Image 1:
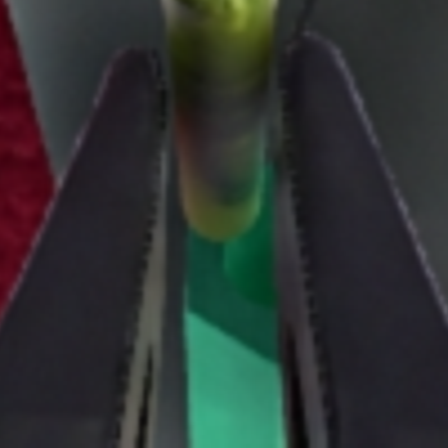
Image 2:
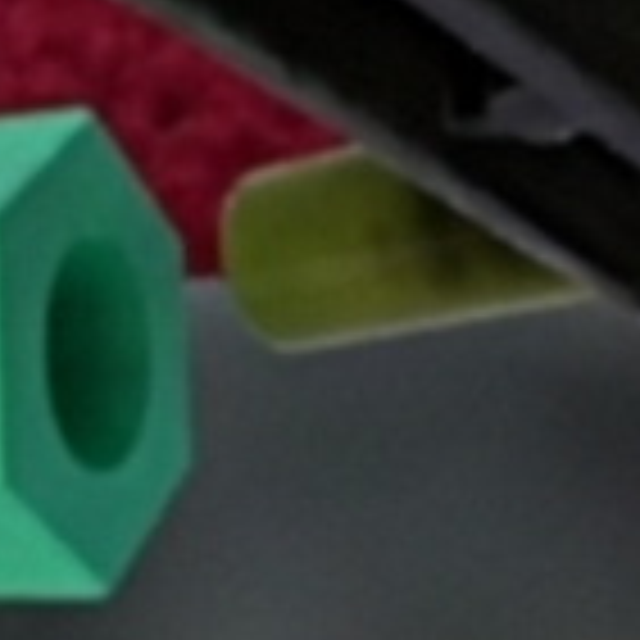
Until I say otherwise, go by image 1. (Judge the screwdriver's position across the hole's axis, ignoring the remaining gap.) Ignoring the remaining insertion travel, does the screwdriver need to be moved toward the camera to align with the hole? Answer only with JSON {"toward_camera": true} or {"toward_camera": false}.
{"toward_camera": true}
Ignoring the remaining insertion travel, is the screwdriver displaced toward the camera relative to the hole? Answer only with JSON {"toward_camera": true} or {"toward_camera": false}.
{"toward_camera": false}
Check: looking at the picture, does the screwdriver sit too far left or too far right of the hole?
Too far left
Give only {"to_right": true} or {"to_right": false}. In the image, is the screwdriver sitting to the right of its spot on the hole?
{"to_right": false}
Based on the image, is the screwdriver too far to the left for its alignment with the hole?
Yes
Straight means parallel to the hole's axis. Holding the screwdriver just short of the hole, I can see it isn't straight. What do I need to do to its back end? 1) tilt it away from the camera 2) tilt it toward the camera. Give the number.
1
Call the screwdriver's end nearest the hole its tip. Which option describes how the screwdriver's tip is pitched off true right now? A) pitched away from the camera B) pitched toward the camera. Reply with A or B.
A
